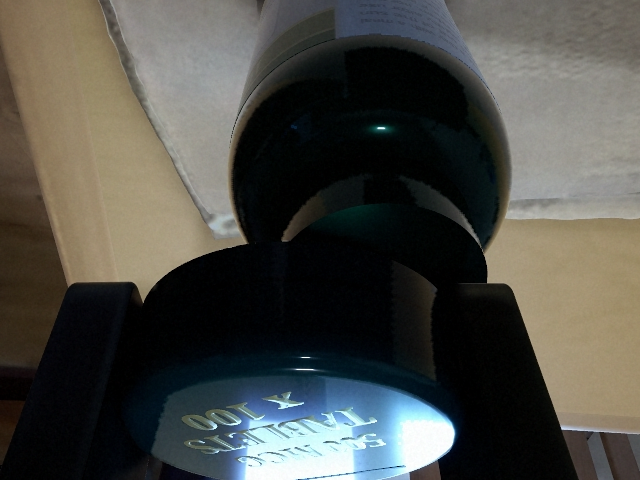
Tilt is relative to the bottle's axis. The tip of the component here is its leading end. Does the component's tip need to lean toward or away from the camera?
It needs to lean away from the camera.

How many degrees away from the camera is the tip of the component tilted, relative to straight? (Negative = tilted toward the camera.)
-10°

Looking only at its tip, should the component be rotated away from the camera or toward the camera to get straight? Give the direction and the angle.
Away from the camera, 10°

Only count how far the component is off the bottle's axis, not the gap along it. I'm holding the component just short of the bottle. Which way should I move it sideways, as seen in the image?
Right.

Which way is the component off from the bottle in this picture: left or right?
left

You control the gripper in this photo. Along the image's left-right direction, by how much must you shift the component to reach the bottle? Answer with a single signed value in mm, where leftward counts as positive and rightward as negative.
-11.2 mm
